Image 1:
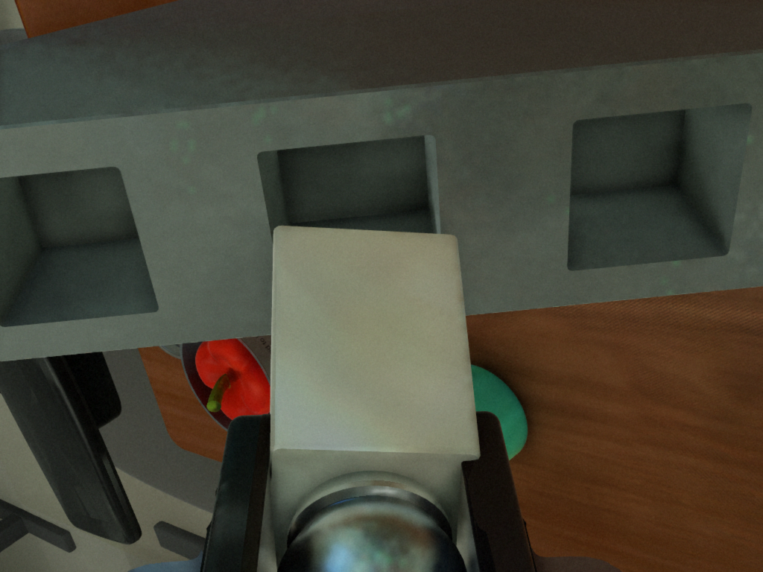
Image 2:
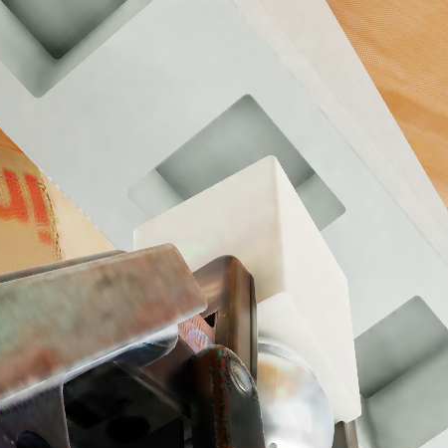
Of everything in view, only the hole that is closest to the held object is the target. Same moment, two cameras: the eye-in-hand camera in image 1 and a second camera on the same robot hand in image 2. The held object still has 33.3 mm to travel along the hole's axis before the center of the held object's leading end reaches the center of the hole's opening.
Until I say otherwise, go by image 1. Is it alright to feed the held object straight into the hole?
Not yet. Turn the held object 10° counterclockwise, as seen from its back end. Then push it straight in.
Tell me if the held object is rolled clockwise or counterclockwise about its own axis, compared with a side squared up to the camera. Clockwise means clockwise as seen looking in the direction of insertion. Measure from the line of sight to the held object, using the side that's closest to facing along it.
clockwise
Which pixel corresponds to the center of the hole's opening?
(354, 221)
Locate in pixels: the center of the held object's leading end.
(360, 304)
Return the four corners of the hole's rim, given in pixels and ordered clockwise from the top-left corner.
(256, 152), (435, 134), (443, 283), (282, 299)
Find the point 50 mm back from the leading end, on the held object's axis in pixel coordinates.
(367, 491)
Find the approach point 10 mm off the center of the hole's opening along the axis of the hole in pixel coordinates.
(355, 243)
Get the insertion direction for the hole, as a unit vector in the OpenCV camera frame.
[-0.05, -0.55, 0.83]
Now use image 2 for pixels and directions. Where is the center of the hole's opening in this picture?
(236, 201)
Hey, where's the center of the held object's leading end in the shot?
(241, 255)
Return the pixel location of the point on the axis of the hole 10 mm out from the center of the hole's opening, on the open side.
(238, 216)
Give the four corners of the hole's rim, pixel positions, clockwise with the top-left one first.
(123, 192), (248, 91), (348, 210), (226, 302)
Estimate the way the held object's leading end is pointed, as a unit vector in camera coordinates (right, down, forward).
[-0.03, -0.44, 0.90]
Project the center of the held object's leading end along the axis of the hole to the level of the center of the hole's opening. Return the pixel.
(236, 200)
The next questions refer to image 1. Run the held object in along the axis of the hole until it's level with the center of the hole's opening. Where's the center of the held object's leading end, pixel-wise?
(355, 222)
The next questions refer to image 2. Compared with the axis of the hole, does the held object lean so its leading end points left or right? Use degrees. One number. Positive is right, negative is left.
0
